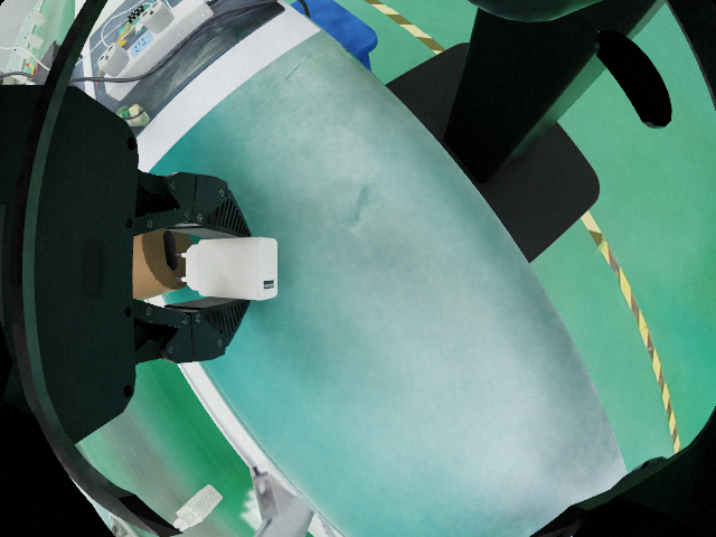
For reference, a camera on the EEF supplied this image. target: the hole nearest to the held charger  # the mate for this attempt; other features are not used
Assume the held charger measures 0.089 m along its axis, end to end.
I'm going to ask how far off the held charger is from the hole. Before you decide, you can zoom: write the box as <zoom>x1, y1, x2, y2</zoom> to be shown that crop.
<zoom>150, 180, 300, 330</zoom>
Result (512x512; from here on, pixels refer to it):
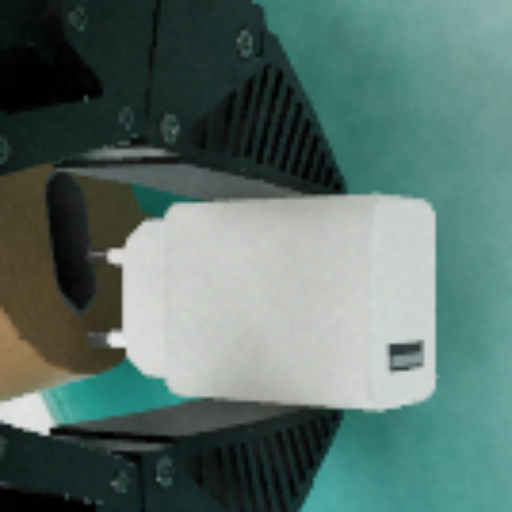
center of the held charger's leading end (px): [88, 297]
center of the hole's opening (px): [70, 238]
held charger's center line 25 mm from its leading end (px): [161, 298]
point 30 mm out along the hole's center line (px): [163, 203]
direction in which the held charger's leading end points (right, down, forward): [-0.97, -0.01, 0.25]
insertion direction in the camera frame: [-0.96, 0.24, 0.13]
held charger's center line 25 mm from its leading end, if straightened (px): [168, 270]
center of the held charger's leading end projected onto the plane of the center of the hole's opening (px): [73, 302]
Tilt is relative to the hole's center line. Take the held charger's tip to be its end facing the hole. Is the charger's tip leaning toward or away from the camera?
It's leaning away from the camera.
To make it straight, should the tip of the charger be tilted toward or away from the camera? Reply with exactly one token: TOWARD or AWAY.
TOWARD
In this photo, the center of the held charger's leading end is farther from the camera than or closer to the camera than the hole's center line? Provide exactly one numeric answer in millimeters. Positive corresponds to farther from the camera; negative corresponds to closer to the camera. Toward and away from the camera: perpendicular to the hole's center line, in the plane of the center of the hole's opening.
-6
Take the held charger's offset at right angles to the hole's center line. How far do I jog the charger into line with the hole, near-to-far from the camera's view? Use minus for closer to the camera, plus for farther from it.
+6 mm
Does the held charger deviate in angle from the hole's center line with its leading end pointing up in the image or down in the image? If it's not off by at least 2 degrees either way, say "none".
up
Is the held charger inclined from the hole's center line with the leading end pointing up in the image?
yes
